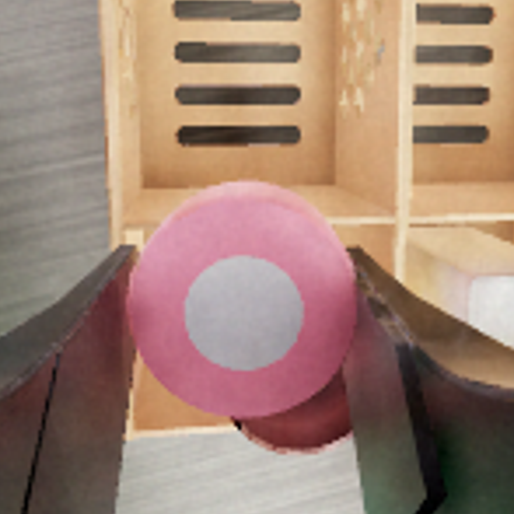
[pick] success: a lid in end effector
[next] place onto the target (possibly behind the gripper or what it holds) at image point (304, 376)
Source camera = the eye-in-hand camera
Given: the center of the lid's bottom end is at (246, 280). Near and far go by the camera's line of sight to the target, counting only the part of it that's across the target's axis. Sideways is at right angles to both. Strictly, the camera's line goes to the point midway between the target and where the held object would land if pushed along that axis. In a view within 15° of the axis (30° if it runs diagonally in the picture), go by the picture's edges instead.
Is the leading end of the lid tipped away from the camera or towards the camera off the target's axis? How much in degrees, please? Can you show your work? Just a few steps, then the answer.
Leading end at (246, 280)
20 mm back along its center line: (244, 306)
If it were straight, that would be at (255, 306)
The difference has a component of 4.2 px towards the camera
At about 5.0 px/mm, that's 4.2 / 5.0 = 0.8 mm
Its rear end leans asin(0.8 / 20) = 2° that way, so its leading end points away from the camera
So: 2 degrees away
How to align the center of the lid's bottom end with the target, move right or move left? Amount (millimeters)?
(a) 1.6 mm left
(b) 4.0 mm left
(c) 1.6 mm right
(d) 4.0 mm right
d
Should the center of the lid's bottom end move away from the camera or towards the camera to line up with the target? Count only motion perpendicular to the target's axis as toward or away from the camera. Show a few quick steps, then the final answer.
Leading end at (246, 280), target at (304, 376)
Gap along the axis ≈ 6.8 mm
Pushed straight on, it lands at (244, 273)
Its miss has a component of 118.8 px towards the camera
Scale that way ≈ 4.01 px/mm
Offset = 118.8 / 4.01 = 29.6 mm
So: Away
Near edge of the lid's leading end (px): (208, 187)
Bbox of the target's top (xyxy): [219, 294, 387, 455]
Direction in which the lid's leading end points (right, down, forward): [-0.03, -0.16, 0.99]
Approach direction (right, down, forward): [-0.14, -0.16, 0.98]
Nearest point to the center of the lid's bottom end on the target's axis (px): (310, 387)
